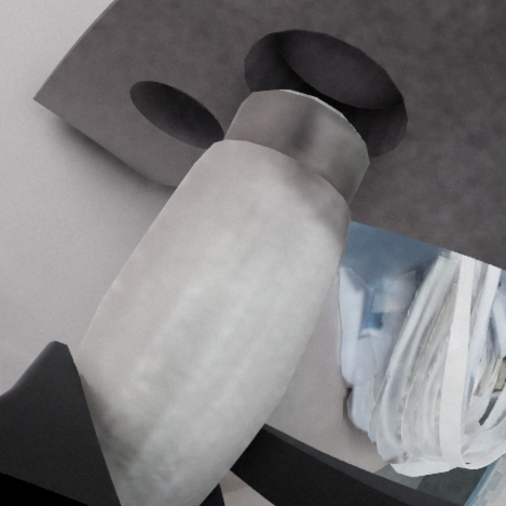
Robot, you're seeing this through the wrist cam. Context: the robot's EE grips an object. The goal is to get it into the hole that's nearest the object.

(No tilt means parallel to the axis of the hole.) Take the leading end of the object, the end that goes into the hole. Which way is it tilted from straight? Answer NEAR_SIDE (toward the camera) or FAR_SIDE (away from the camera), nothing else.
NEAR_SIDE

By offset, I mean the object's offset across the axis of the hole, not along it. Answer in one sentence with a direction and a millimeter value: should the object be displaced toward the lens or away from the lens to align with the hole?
It should be displaced 2 mm toward the lens.
